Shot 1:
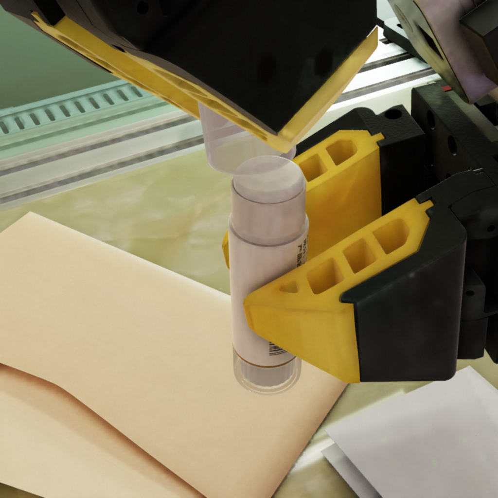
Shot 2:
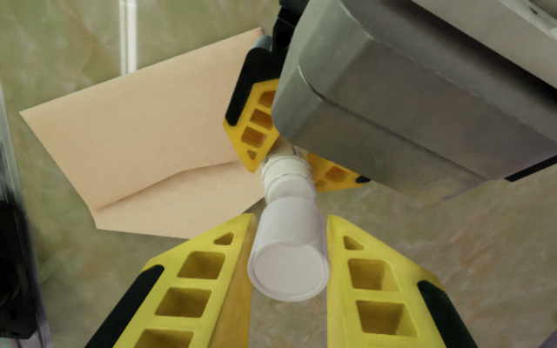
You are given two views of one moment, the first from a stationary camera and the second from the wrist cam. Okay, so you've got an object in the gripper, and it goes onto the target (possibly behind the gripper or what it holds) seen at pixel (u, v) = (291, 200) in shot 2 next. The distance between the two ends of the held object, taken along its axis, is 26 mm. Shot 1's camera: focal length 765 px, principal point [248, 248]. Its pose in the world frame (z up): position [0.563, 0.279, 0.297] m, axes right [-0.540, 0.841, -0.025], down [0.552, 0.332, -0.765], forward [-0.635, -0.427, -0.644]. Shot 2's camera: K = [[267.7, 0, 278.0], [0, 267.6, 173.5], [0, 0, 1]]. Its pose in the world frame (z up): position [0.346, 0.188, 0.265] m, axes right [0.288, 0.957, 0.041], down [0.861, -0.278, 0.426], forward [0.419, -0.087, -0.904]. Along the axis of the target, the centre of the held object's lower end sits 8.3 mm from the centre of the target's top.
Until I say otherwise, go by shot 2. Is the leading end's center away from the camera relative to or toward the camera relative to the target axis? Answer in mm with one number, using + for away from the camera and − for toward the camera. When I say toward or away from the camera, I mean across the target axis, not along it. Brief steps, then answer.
Shot 2: leading end at [292, 223], target at [291, 200]
Shot 1: leading end at [251, 154], target at [268, 171]
Let g be the gap along the axis, d the offset away from shot 2's camera, and s the offset to the right in shot 2
s ≈ -1.2 mm
In shot 2 it looks 9.2 mm out along the axis: 0.52 g + 0.85 d + 0.01 s = 9.2
In shot 1 it looks 4.8 mm out along the axis: 0.83 g - 0.43 d - 0.36 s = 4.8
Solving: g = 8.3 mm, d = 5.8 mm
Answer: +5.8
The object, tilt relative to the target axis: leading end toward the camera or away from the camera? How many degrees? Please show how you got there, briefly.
Leading end at [292, 223]
20 mm back along its center line: [289, 259]
If it were straight, that would be at [297, 259]
The difference has a component of 1.1 px toward the camera
At about 2.31 px/mm, that's 1.1 / 2.31 = 0.5 mm
Its tail end leans asin(0.5 / 20) = 1° that way, so its leading end points away from the camera
Answer: 1° away
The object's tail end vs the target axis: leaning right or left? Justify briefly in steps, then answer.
Leading end at [292, 223]
20 mm back along its center line: [289, 259]
If it were straight, that would be at [297, 259]
The difference has a component of 7.9 px left
At about 3.01 px/mm, that's 7.9 / 3.01 = 2.6 mm
Its tail end leans asin(2.6 / 20) = 7° that way, so its leading end points right
Answer: Left
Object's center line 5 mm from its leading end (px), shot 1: [249, 138]
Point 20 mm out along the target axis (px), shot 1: [267, 111]
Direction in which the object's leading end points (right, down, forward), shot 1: [0.11, 0.82, 0.56]
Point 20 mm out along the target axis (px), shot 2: [296, 229]
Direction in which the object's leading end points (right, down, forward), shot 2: [0.09, -0.42, 0.90]
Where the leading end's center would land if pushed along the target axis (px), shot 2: [290, 212]
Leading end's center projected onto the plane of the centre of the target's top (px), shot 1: [252, 178]
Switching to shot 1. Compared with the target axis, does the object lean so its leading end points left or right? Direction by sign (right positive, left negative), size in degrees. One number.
+5
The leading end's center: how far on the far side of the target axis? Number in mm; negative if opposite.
-3.5
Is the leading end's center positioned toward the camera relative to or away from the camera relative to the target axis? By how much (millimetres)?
3.5 mm toward
